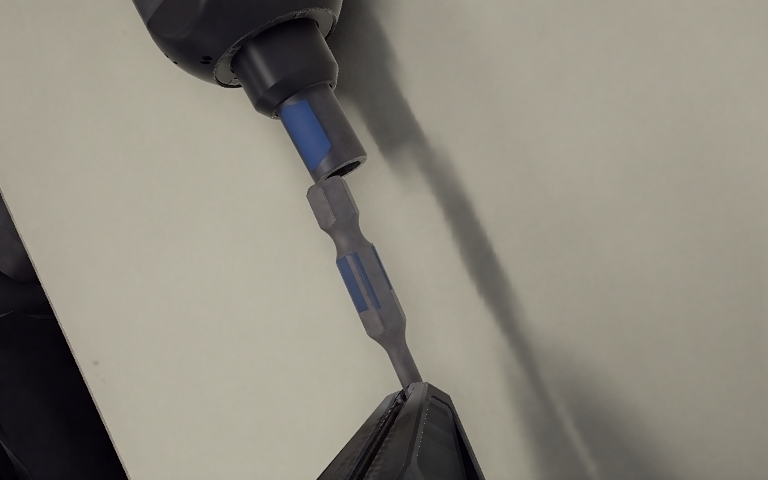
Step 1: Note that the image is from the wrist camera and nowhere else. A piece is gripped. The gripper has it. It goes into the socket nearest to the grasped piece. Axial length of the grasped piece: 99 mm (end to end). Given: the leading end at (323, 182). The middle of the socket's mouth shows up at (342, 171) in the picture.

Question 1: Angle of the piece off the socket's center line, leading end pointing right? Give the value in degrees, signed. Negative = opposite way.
5
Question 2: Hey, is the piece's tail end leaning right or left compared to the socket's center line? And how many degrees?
5° left
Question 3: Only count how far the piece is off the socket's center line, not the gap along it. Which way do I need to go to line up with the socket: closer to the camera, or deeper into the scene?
Deeper into the scene.
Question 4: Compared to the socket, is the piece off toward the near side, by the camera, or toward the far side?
Toward the near side, 8.5 mm.
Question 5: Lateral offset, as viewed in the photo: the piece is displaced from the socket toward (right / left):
Left
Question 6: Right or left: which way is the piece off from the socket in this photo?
It's off to the left.
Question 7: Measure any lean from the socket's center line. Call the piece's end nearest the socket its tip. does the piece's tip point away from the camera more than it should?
no
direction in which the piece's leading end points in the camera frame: [-0.40, -0.91, 0.01]
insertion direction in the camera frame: [-0.48, -0.87, 0.08]
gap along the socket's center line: 1.6 mm
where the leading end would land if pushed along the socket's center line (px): (318, 173)
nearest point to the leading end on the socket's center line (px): (347, 179)
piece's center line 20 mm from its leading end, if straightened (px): (383, 291)
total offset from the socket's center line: 9.3 mm
